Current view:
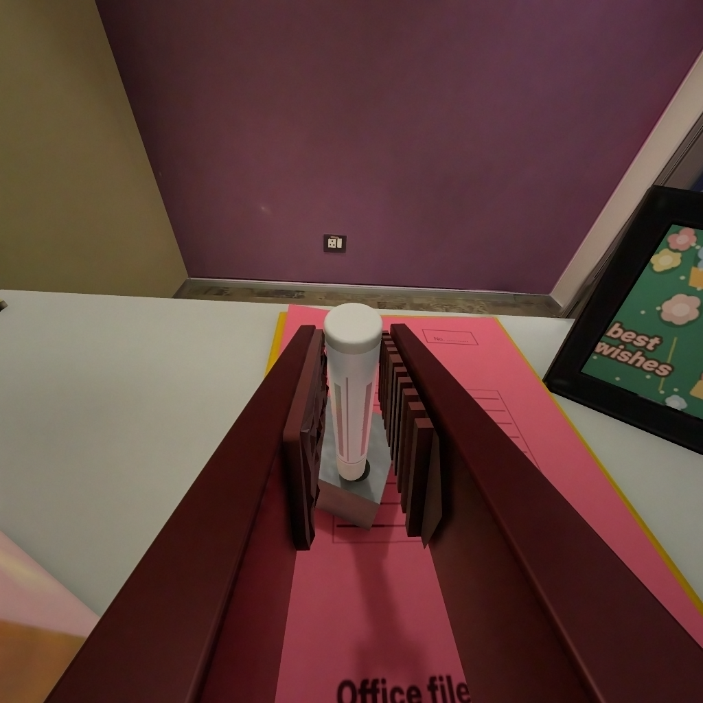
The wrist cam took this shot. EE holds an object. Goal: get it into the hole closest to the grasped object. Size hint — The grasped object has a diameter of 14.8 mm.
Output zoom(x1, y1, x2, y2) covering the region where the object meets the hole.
zoom(310, 390, 430, 510)
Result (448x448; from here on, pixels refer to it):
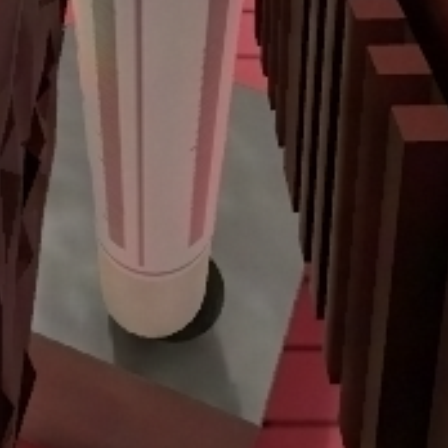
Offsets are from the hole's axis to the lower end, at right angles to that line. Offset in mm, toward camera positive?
2.2 mm
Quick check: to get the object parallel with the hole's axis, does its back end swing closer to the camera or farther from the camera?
farther
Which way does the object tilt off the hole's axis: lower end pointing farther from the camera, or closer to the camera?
farther
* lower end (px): (153, 284)
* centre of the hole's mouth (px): (171, 288)
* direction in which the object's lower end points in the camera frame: [-0.01, 0.64, 0.77]
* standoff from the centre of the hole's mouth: 4.5 mm
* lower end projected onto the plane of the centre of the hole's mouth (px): (150, 299)
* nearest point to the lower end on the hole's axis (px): (174, 274)
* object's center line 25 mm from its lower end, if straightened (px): (169, 192)
